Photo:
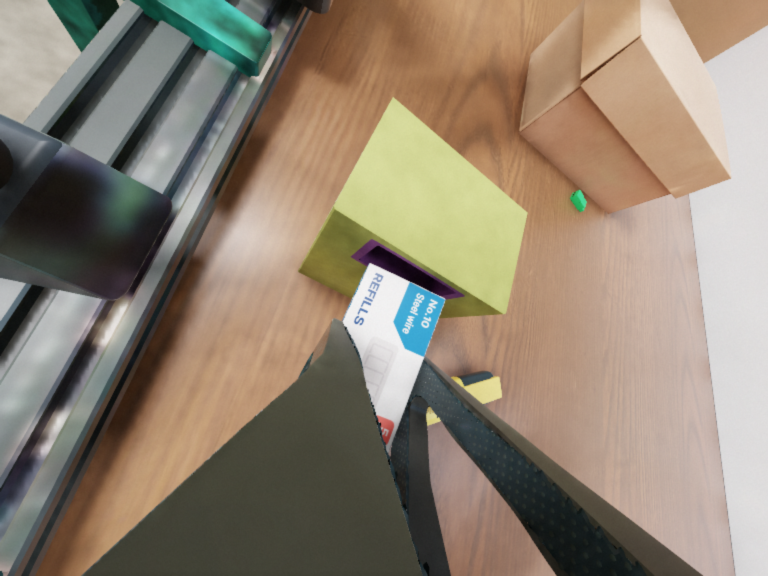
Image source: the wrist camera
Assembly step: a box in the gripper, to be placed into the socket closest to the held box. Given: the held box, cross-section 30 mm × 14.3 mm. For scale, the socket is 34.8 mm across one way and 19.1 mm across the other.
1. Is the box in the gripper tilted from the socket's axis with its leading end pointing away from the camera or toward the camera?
toward

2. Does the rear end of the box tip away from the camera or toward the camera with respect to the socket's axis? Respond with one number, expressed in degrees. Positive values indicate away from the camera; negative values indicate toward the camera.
6

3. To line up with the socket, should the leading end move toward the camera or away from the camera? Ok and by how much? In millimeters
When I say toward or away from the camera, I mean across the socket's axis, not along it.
away, 0.3 mm

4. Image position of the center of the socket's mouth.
(406, 275)

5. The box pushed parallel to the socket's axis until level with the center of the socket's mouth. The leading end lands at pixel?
(406, 275)

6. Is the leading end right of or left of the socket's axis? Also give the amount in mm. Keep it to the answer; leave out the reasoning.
right, 0.1 mm

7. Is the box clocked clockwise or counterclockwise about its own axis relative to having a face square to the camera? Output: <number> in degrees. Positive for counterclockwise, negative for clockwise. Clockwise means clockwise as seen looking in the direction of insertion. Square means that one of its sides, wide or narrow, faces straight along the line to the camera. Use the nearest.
-11

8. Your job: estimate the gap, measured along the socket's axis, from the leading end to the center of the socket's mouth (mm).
3.7 mm

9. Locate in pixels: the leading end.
(403, 284)

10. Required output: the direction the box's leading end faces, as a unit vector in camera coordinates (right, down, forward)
[0.39, -0.89, 0.22]

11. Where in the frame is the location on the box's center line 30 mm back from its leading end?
(371, 361)

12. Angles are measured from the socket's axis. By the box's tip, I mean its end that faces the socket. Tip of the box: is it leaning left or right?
Right.

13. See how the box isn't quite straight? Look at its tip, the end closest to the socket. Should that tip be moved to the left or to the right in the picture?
Left

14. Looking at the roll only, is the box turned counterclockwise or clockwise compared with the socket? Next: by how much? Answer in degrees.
counterclockwise, 13°

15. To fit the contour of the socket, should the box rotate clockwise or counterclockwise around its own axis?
clockwise

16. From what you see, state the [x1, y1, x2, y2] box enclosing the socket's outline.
[358, 244, 457, 298]

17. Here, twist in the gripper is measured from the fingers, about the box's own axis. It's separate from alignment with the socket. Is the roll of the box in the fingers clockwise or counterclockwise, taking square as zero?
counterclockwise
